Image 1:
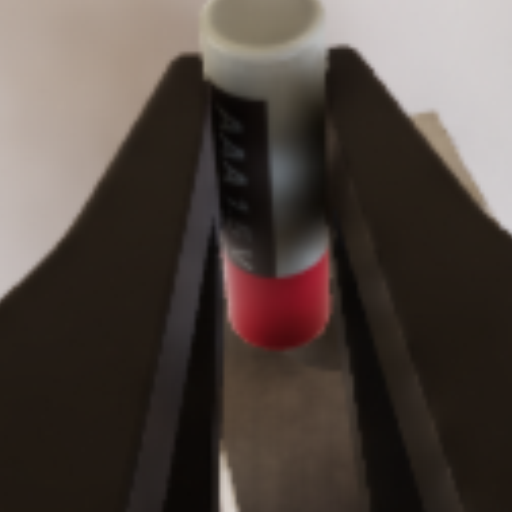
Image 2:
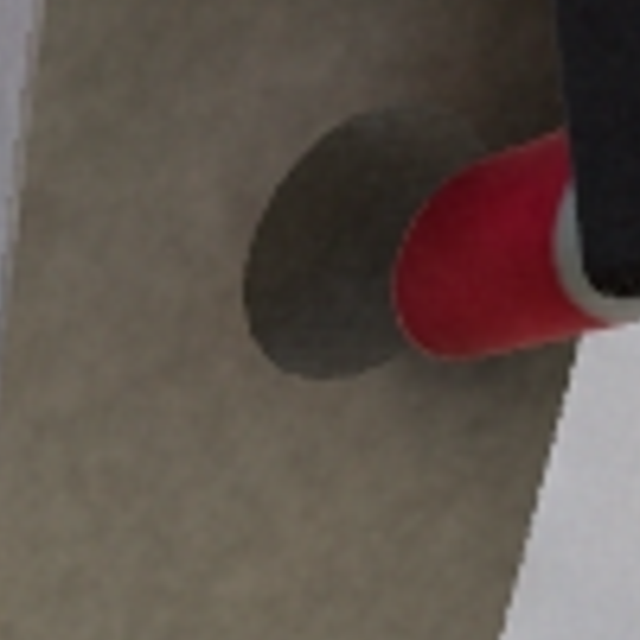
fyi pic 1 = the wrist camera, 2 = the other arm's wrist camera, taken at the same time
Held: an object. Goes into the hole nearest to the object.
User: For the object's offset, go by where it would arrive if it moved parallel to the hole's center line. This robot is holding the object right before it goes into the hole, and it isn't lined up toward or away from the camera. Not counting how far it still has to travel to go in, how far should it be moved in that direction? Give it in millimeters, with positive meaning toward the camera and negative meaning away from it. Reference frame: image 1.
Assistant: +1 mm
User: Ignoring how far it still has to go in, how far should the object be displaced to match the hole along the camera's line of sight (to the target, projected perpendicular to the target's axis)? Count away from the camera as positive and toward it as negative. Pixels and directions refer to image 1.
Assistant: -1 mm
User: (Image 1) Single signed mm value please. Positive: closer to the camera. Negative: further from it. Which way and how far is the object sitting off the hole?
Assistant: -1
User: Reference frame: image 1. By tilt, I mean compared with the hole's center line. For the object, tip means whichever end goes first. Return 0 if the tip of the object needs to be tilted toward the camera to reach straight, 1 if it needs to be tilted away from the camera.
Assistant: 0
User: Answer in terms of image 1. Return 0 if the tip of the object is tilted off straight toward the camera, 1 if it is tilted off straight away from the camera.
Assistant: 1
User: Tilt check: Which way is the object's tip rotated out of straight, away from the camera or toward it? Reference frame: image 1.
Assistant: The tip is rotated 8.4° away from the camera.
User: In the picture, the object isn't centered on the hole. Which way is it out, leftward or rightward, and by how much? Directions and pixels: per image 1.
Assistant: Leftward, 6 mm
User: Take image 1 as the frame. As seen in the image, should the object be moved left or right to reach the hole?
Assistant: Right
